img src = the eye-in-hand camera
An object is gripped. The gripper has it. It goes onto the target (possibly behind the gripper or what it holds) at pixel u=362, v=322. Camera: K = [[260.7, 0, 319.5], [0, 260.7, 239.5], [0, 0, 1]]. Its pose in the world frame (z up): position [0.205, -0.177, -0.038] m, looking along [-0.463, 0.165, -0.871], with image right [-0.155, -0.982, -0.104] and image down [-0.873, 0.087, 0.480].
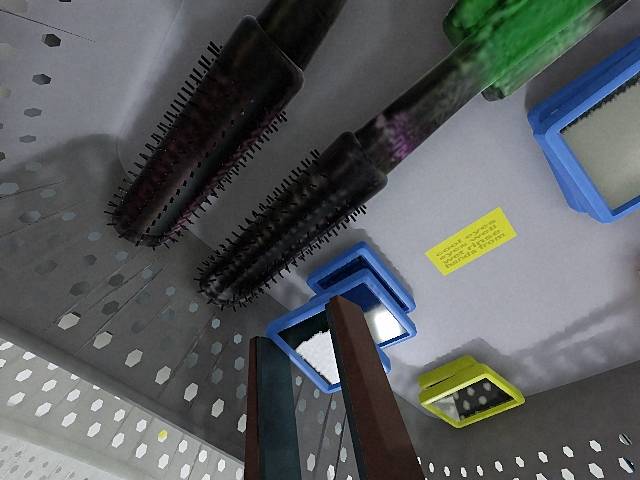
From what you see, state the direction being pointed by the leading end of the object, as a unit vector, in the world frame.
[-0.04, -0.03, -1.00]
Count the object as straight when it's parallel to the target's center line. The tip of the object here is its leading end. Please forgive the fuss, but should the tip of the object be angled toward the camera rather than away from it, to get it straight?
Yes
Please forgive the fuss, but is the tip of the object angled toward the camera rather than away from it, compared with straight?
No
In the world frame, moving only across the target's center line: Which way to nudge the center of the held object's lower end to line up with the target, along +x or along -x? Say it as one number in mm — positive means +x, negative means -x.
-4.3
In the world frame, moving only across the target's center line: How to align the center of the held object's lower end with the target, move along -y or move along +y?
-y
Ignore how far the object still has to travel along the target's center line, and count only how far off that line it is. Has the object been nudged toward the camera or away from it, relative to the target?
Toward it
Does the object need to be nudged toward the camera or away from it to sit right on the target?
Away from it
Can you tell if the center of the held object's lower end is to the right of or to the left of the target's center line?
left
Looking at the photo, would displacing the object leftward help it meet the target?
No
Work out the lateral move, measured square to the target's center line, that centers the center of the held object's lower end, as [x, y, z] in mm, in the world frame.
[-4.3, -17.1, 0.0]
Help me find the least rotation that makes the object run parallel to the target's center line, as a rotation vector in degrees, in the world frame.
[2, -2, 0]
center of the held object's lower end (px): (329, 341)
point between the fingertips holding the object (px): (304, 325)
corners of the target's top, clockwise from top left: (305, 306), (367, 273), (418, 336), (358, 360)
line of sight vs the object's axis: 48°
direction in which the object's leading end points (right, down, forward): [0.14, -0.45, 0.88]
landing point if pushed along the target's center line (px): (331, 317)
